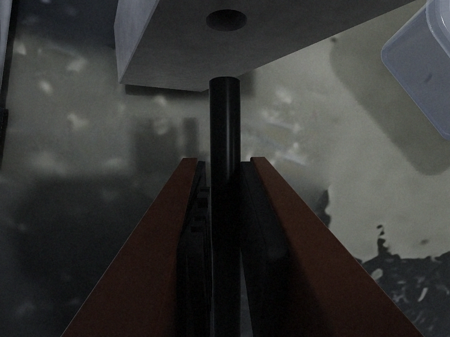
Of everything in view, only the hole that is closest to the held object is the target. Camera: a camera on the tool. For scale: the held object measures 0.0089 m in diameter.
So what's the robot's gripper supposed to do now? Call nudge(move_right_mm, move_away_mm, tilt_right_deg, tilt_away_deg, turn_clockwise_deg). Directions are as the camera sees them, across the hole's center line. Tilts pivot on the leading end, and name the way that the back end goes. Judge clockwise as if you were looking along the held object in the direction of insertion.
nudge(0.7, -5.9, 0, 2, 0)
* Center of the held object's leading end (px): (224, 80)
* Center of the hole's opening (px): (226, 21)
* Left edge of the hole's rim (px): (205, 21)
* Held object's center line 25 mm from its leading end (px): (225, 168)
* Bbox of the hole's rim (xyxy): [205, 9, 247, 31]
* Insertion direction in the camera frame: [-0.01, -0.99, -0.15]
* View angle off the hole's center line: 64 deg
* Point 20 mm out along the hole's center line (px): (227, 104)
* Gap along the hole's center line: 12.4 mm
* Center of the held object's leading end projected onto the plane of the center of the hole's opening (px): (224, 32)
